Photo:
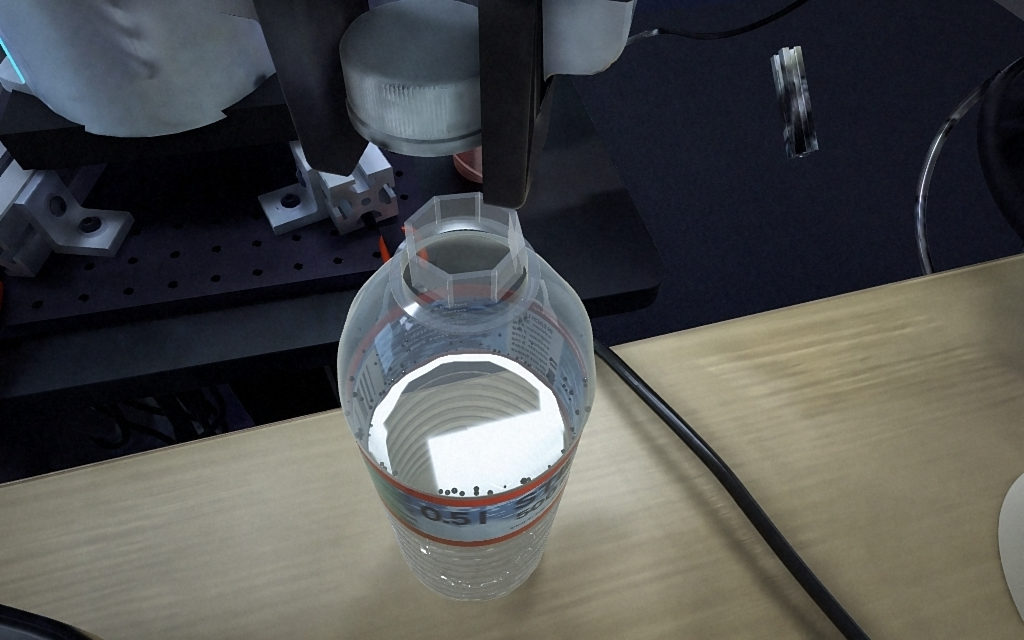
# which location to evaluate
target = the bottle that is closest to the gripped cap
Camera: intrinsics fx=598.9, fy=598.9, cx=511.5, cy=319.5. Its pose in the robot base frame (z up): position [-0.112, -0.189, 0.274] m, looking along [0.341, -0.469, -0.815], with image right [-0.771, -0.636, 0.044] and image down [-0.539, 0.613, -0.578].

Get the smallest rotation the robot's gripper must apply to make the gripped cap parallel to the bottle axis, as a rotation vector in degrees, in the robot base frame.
[0, -1, 0]

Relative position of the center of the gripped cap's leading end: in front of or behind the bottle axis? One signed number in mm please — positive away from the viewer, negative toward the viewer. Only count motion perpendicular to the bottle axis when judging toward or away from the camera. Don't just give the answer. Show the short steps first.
Lower end at (431, 104), bottle at (464, 233)
Gap along the axis ≈ 18.7 mm
Pushed straight on, it lands at (437, 186)
Its miss has a component of 48.2 px away from the viewer
Scale that way ≈ 3.65 px/mm
Offset = 48.2 / 3.65 = 13.2 mm
Final answer: 13.2

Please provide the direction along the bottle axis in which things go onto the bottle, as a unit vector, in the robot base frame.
[0.00, 0.00, -1.00]

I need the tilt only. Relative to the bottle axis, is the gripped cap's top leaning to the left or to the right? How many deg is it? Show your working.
Lower end at (431, 104)
10 mm back along its center line: (426, 50)
If it were straight, that would be at (427, 50)
The difference has a component of 0.6 px to the left
At about 6.24 px/mm, that's 0.6 / 6.24 = 0.1 mm
Its top leans asin(0.1 / 10) = 1° that way, so its lower end points to the right
Final answer: 1° left

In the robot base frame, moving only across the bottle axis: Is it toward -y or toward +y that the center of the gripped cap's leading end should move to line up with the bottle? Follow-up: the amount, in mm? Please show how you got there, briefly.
Move to the right ≈ 4.6 mm, along [-0.71, -0.71, 0.00]
Move away from the viewer ≈ -13.2 mm, along [0.71, -0.71, 0.00]
y: 4.6 × -0.71 + -13.2 × -0.71 = 6.1 mm
Final answer: 6.1 mm +y

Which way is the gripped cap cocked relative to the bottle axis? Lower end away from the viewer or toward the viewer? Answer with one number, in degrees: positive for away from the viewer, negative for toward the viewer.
-1

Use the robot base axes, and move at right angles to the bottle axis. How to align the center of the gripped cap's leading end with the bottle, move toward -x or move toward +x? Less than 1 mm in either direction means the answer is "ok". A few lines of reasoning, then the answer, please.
Move to the right ≈ 4.6 mm, along [-0.71, -0.71, 0.00]
Move away from the viewer ≈ -13.2 mm, along [0.71, -0.71, 0.00]
x: 4.6 × -0.71 + -13.2 × 0.71 = -12.6 mm
Final answer: -x

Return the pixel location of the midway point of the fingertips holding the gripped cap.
(432, 156)

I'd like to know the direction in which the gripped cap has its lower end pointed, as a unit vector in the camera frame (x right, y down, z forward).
[-0.03, 0.59, 0.80]
